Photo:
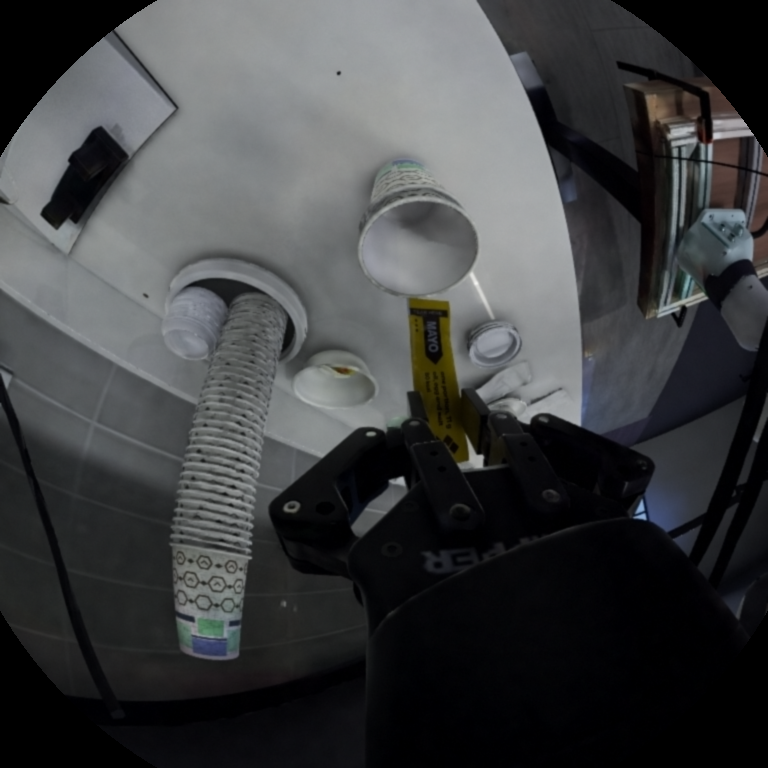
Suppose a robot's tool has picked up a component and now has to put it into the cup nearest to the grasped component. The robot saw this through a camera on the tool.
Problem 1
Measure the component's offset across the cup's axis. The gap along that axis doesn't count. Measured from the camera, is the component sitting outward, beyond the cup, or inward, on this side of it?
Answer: Outward

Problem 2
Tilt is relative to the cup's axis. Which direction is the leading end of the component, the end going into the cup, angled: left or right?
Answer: right

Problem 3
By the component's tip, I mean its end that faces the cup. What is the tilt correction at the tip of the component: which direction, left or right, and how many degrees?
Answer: Left, 3°

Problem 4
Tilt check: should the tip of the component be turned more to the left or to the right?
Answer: left

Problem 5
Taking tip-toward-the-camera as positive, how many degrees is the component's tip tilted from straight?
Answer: 8 degrees

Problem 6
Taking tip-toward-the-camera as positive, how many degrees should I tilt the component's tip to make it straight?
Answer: -8 degrees

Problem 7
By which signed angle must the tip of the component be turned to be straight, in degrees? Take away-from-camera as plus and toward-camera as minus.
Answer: +8°
